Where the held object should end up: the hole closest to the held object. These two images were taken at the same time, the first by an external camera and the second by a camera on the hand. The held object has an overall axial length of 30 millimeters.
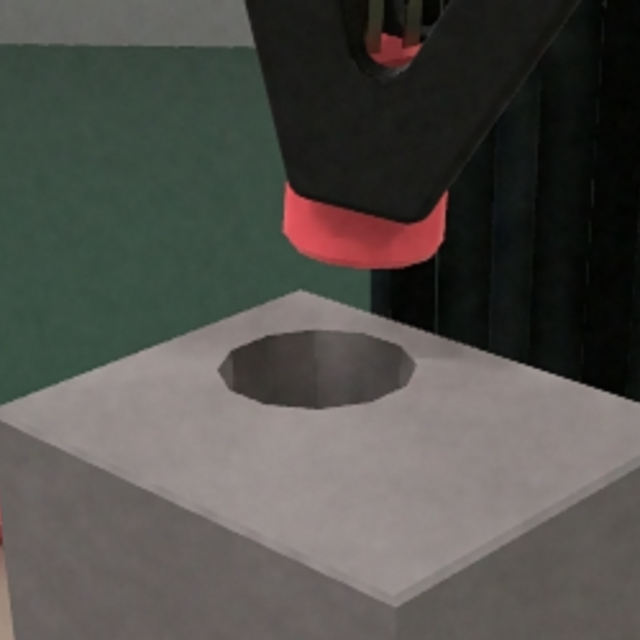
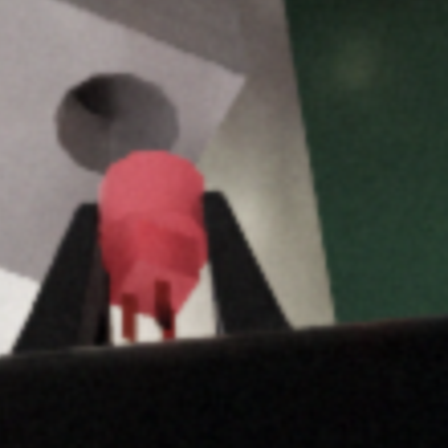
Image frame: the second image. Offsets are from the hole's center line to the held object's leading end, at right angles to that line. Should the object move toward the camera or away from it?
toward

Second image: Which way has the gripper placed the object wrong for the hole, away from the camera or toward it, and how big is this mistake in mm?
Away from the camera, 3.0 mm.

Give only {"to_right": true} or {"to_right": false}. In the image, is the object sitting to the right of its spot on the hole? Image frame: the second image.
{"to_right": true}

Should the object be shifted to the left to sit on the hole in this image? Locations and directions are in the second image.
Yes

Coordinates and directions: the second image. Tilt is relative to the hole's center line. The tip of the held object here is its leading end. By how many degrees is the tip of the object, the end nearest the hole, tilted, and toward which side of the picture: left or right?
2° to the left

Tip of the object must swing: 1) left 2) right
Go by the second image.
2

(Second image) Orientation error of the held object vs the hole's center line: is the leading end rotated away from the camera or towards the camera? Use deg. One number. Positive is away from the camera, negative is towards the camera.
-4

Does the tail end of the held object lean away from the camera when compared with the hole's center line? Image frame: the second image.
Yes
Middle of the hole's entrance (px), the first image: (317, 367)
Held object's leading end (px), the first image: (362, 243)
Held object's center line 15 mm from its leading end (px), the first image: (372, 108)
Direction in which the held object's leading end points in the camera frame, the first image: [-0.05, 0.88, 0.47]
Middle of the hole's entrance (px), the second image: (117, 126)
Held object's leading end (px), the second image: (152, 188)
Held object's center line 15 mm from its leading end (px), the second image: (154, 258)
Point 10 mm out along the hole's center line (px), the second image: (113, 161)
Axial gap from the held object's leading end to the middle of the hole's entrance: 12.4 mm
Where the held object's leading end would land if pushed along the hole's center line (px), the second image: (154, 142)
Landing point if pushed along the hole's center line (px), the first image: (363, 348)

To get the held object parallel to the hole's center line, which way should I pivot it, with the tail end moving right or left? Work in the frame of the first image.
Left

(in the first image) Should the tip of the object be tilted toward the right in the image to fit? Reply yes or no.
yes
